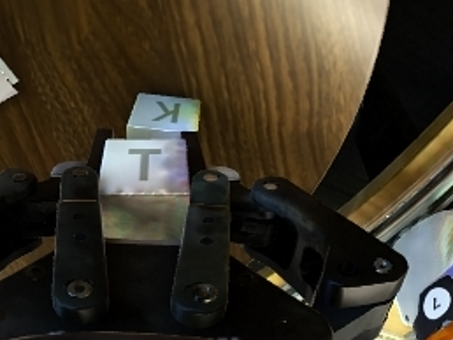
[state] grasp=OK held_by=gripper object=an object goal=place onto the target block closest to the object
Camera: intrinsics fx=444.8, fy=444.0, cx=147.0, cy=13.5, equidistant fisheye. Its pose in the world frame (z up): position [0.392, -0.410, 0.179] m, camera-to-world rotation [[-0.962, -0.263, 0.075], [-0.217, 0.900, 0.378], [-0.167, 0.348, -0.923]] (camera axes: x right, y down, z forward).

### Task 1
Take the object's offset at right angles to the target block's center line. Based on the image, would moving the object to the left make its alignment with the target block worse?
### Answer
Yes
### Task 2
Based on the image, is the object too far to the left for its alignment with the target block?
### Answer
Yes
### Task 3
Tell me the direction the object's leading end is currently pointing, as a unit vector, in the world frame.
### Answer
[0.13, 0.06, -0.99]
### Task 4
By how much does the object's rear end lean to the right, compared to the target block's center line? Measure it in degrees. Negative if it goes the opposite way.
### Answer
8
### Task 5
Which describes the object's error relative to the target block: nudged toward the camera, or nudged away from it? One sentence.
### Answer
It's nudged toward the camera.
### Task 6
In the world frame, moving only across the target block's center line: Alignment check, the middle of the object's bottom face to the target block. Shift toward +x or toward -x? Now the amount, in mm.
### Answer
-x, 4.4 mm
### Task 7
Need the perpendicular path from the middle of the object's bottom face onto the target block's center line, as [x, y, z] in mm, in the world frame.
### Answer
[-4.4, 8.8, 0.0]
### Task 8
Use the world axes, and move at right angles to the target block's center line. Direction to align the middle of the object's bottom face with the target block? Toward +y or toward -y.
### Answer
+y
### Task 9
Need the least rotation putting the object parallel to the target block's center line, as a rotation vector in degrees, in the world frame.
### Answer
[-3, 7, 0]
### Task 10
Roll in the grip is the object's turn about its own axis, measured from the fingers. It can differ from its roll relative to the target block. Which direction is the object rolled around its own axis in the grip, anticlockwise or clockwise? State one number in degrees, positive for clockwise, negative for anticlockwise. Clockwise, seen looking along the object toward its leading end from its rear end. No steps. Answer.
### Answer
-2
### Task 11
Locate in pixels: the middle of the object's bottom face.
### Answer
(146, 169)
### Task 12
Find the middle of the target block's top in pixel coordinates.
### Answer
(159, 157)
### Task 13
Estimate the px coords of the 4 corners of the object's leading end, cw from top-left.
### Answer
(105, 137), (186, 137), (183, 197), (110, 196)
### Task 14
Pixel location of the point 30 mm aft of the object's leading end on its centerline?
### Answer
(143, 224)
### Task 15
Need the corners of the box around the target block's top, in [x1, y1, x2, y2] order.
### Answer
[125, 125, 196, 185]
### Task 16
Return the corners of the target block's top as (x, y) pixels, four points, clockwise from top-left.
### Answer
(125, 125), (196, 133), (191, 185), (125, 177)
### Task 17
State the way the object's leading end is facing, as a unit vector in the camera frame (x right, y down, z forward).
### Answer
[0.03, -0.33, 0.95]
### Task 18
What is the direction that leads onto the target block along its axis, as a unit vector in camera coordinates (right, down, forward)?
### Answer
[0.17, -0.35, 0.92]
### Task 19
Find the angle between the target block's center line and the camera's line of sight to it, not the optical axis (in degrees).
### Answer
40 degrees
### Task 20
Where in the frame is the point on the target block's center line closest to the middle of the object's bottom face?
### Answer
(152, 187)
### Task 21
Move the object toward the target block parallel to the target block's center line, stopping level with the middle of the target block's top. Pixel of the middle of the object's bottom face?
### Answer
(154, 139)
